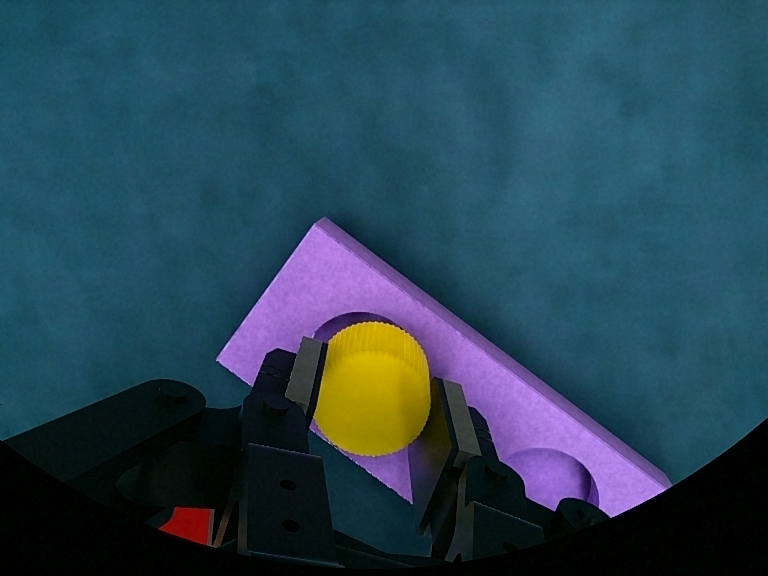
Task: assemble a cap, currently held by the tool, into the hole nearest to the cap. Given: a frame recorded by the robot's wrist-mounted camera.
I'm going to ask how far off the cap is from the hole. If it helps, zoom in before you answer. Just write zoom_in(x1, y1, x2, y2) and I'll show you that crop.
zoom_in(260, 200, 550, 490)
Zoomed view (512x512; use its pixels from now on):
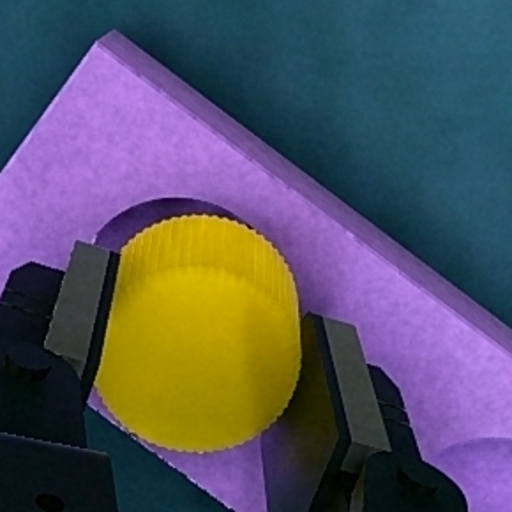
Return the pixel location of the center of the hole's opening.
[179, 299]
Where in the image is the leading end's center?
[199, 303]
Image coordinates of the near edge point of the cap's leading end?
[230, 218]
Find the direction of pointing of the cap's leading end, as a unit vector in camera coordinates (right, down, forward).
[0.02, -0.34, 0.94]
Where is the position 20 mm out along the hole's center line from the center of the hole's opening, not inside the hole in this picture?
[161, 346]
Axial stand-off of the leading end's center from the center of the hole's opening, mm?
3.1 mm
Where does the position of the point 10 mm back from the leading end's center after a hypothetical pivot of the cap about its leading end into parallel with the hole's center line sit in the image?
[192, 326]
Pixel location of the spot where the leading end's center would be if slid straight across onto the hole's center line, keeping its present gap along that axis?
[176, 306]
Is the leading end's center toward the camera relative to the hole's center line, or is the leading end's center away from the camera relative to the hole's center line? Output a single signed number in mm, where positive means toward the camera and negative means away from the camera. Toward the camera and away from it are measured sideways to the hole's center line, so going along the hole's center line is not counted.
1.6
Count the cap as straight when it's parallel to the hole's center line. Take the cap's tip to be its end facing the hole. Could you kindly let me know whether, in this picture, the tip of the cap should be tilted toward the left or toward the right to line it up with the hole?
The tip should be tilted toward the right.
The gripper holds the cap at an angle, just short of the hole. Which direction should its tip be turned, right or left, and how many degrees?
Right, 6 degrees
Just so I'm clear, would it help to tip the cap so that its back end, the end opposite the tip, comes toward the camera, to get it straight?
Yes
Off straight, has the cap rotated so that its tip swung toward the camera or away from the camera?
Toward the camera
